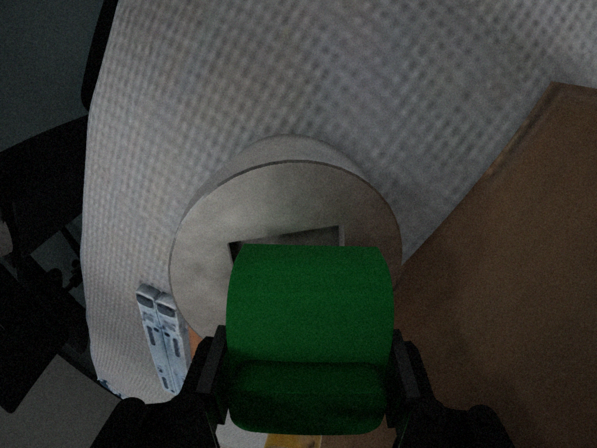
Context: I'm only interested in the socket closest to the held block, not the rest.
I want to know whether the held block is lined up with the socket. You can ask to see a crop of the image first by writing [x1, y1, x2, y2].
[100, 108, 440, 448]
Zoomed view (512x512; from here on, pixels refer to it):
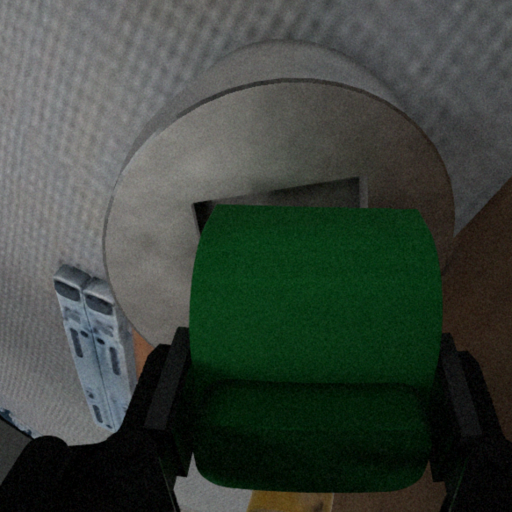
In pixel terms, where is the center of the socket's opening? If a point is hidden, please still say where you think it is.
(288, 262)
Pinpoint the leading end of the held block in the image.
(314, 295)
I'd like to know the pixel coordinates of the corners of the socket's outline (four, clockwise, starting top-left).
(190, 203), (367, 174), (367, 307), (221, 335)
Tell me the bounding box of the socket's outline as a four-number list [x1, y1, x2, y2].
[190, 174, 367, 335]
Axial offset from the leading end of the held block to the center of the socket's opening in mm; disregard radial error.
28.0 mm
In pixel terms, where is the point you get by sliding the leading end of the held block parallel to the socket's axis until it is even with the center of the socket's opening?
(297, 249)
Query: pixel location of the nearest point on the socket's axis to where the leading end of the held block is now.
(304, 310)
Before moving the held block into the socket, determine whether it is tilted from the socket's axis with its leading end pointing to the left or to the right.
Right
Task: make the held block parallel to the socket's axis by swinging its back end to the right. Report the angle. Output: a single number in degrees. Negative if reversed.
11
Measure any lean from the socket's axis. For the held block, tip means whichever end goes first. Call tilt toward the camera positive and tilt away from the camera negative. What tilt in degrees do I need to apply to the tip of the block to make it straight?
+10°
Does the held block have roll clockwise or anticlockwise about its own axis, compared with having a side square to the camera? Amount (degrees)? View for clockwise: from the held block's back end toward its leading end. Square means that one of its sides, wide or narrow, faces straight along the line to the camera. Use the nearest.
Clockwise, 2°
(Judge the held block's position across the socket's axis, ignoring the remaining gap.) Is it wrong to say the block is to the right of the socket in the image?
No
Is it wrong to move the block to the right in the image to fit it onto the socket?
Yes
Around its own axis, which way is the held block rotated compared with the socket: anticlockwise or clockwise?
Clockwise
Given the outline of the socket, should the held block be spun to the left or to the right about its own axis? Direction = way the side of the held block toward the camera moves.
Left
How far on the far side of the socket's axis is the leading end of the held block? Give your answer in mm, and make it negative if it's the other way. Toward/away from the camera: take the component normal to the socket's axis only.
-4.7
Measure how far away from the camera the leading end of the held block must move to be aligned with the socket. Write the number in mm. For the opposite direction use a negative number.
4.7
